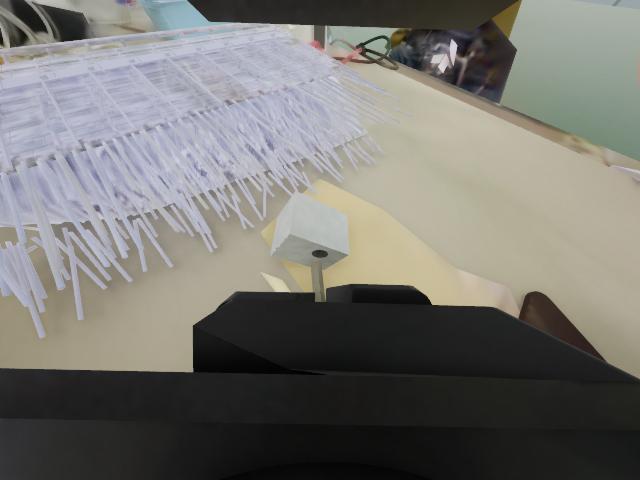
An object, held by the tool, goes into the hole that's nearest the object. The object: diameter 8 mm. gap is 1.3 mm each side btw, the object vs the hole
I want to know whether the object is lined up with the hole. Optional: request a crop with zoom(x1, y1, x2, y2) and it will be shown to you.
zoom(260, 220, 360, 320)
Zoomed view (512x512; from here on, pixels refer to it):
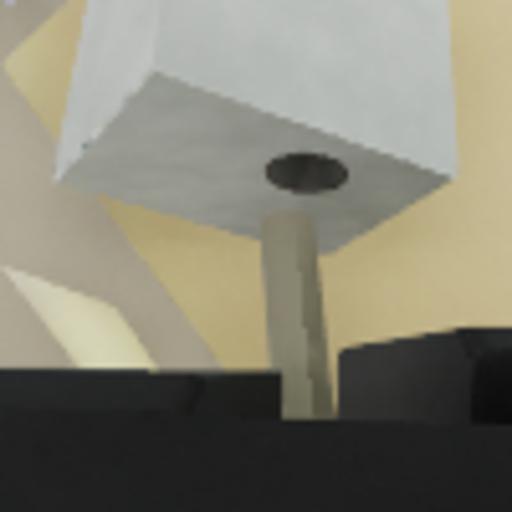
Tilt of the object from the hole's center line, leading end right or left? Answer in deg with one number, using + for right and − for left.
-7
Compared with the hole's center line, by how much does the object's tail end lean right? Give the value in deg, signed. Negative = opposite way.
7
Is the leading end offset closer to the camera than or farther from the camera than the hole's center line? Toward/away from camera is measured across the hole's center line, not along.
Farther
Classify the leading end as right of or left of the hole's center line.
Left
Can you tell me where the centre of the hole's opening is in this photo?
(306, 173)
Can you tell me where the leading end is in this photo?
(286, 222)
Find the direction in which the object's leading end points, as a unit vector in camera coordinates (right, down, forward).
[-0.09, -0.84, 0.54]
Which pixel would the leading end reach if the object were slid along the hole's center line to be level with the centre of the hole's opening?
(288, 183)
